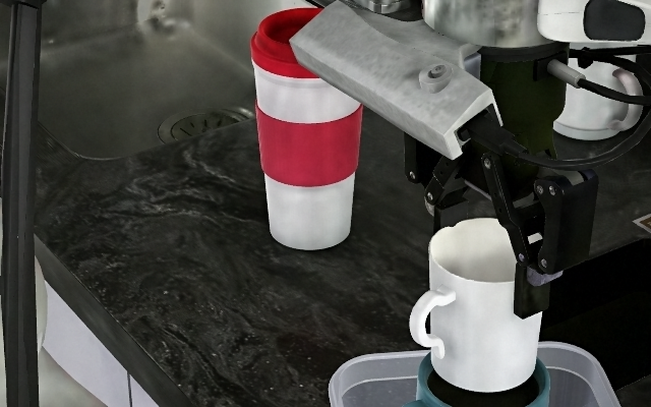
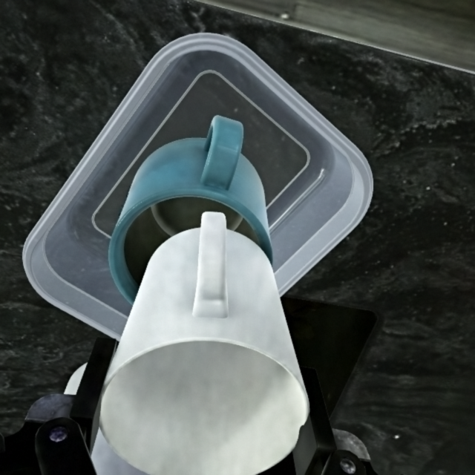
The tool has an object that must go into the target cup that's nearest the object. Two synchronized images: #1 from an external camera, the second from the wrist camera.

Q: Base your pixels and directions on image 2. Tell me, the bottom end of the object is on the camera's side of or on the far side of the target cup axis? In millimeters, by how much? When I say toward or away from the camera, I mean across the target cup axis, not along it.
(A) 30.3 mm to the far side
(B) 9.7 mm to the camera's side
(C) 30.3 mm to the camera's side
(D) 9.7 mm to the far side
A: D

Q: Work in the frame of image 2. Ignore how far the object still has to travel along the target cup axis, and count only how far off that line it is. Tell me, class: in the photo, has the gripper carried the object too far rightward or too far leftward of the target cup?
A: It has carried it too far rightward.

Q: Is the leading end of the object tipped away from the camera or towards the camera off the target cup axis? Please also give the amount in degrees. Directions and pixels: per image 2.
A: Away, 1 degree

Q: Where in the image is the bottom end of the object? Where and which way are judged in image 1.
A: (483, 360)

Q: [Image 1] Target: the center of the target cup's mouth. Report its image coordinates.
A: (483, 375)

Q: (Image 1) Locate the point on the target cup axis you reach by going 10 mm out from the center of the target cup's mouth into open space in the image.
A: (484, 362)

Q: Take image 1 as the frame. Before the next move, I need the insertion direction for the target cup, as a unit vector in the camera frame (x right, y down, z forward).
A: [0.00, 0.86, 0.51]

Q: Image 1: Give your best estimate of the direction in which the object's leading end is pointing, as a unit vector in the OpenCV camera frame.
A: [0.01, 0.86, 0.51]

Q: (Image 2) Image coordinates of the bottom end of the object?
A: (209, 283)

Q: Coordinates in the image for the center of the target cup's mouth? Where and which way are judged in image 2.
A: (191, 264)

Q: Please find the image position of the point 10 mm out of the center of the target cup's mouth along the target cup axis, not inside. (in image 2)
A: (190, 276)

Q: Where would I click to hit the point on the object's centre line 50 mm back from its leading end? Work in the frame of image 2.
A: (207, 352)

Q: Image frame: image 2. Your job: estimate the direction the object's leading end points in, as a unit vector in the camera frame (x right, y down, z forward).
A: [-0.03, -0.47, 0.88]

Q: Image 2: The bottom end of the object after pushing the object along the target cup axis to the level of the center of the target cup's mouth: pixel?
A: (209, 282)

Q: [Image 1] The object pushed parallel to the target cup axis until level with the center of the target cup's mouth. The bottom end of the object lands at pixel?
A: (482, 361)
